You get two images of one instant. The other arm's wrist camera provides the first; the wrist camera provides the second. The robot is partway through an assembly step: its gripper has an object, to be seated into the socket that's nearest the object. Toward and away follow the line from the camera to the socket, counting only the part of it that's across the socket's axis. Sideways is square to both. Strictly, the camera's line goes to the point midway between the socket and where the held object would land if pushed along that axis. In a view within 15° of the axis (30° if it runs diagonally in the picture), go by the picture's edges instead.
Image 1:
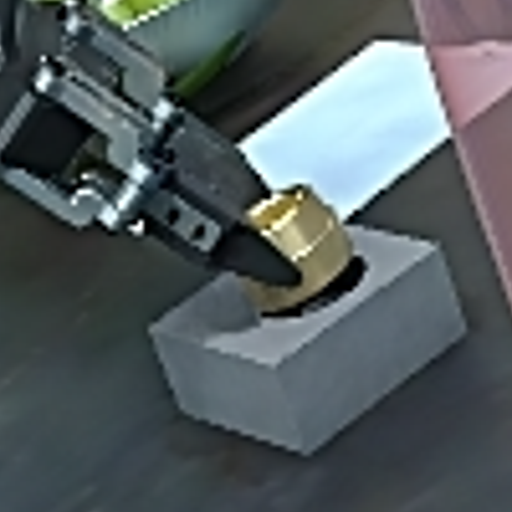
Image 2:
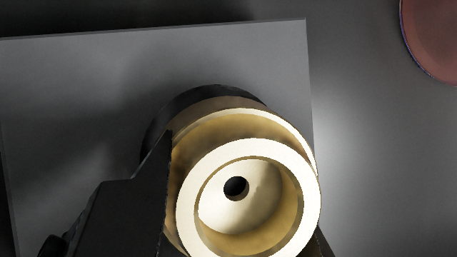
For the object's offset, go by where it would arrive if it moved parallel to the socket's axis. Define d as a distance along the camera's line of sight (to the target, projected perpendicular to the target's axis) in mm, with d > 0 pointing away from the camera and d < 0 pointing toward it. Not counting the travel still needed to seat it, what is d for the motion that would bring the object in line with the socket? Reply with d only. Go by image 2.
-1.9
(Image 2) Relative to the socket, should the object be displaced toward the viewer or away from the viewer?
Toward the viewer
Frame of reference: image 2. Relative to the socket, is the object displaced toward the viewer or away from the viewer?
Away from the viewer
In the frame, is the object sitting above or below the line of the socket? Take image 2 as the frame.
Below
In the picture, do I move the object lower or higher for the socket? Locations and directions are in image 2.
Move it higher in the picture.
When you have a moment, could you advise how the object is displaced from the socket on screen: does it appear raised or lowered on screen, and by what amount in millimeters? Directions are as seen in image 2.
Lowered, 1.1 mm
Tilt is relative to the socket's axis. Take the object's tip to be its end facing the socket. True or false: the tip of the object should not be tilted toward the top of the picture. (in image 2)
True
